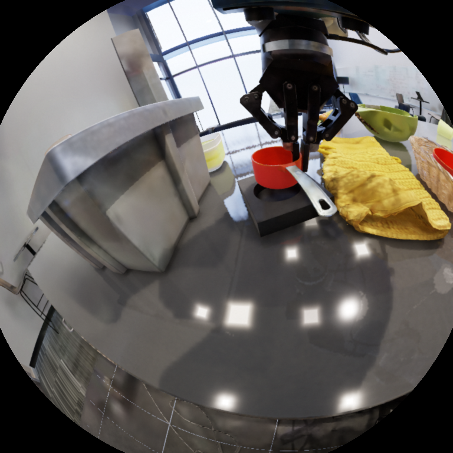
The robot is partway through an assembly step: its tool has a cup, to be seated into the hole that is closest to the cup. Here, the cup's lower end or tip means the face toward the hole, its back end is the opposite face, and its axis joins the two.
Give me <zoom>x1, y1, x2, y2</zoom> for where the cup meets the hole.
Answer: <zoom>230, 130, 330, 230</zoom>
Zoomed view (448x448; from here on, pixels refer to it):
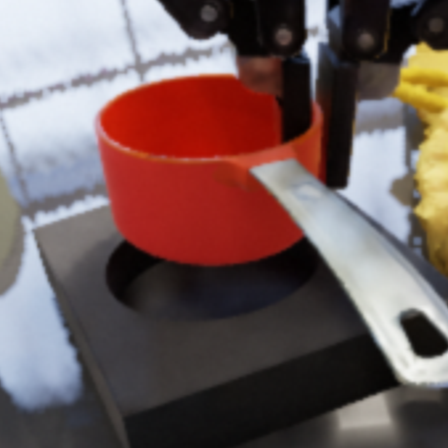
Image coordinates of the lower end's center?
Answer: (214,213)
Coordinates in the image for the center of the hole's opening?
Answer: (211,255)
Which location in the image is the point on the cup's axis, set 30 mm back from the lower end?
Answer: (207,119)
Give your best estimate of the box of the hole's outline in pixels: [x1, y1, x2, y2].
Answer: [105, 204, 320, 321]
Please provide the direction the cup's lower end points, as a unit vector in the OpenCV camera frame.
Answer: [0.21, 0.70, 0.69]
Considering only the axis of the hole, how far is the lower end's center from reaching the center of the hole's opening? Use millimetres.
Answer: 10.0 mm
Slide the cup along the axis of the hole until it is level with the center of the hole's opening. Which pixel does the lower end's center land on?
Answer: (218,242)
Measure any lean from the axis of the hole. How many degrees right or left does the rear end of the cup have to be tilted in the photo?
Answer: 6° left.
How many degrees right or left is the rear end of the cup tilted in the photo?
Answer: 6° right.
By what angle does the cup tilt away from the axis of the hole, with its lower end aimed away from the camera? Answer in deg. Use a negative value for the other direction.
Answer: 2
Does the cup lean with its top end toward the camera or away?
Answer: toward
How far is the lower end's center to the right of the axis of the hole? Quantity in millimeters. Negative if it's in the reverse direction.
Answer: 3.0
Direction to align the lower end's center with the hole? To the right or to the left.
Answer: left
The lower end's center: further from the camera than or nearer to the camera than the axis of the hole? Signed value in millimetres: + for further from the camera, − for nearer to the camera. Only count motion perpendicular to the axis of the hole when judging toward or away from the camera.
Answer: 7.1
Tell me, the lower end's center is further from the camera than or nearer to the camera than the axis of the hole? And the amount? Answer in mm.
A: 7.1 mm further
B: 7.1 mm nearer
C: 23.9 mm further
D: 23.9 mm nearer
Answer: A
